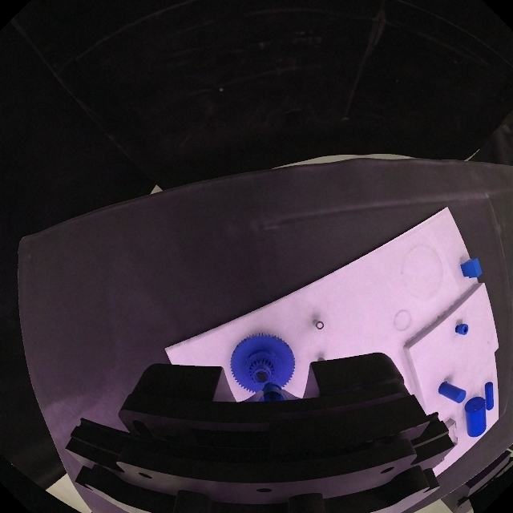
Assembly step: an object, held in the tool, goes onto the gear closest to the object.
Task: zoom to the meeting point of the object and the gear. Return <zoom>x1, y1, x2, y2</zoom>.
<zoom>210, 340, 310, 440</zoom>
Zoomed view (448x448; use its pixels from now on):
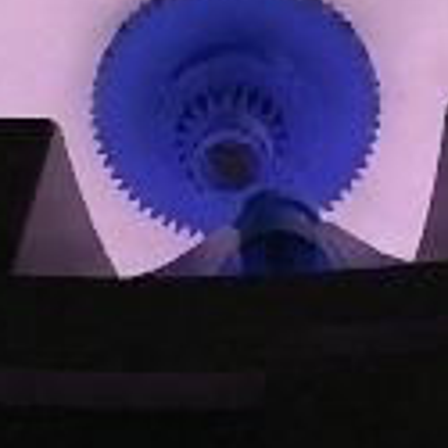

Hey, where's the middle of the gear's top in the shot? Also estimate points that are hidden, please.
(229, 164)

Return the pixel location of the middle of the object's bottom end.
(277, 226)

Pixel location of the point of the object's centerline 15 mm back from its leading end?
(278, 269)

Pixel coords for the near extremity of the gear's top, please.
(229, 126)

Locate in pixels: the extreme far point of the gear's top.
(229, 202)

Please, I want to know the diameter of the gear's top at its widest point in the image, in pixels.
83 px

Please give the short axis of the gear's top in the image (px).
75 px

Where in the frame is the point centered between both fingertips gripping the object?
(273, 245)

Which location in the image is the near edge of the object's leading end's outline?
(277, 186)

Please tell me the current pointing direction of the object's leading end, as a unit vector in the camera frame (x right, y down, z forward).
[0.06, 0.10, 0.99]

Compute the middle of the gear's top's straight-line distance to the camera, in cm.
20.1 cm

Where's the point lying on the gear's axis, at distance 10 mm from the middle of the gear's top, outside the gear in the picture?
(228, 183)

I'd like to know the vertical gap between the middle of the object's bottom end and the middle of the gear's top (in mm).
26.0 mm

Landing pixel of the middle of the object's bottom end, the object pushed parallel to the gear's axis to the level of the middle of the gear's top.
(274, 172)

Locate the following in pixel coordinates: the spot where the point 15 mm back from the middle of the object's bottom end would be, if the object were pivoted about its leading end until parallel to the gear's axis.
(279, 264)

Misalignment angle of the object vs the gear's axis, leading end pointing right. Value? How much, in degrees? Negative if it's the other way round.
+1
